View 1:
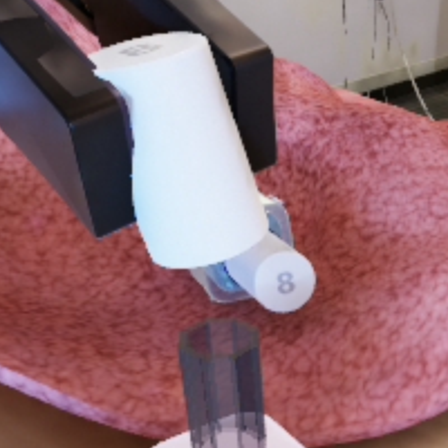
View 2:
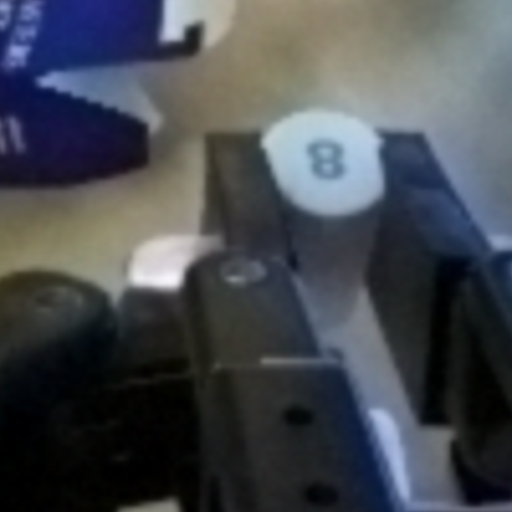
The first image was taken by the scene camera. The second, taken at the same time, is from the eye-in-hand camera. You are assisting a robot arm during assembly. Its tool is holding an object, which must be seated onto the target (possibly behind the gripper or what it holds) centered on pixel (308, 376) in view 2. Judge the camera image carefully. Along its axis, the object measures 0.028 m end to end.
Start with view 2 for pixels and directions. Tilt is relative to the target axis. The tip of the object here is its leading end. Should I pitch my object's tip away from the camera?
No.

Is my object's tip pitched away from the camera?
Yes.

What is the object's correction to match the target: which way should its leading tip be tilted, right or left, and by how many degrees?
Right, 11 degrees

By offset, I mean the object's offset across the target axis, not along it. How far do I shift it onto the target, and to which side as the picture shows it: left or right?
1.0 mm to the left

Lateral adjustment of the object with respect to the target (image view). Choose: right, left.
Left

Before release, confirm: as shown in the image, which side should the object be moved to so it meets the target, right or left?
Left

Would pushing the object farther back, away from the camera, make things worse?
Yes

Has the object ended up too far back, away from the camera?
Yes
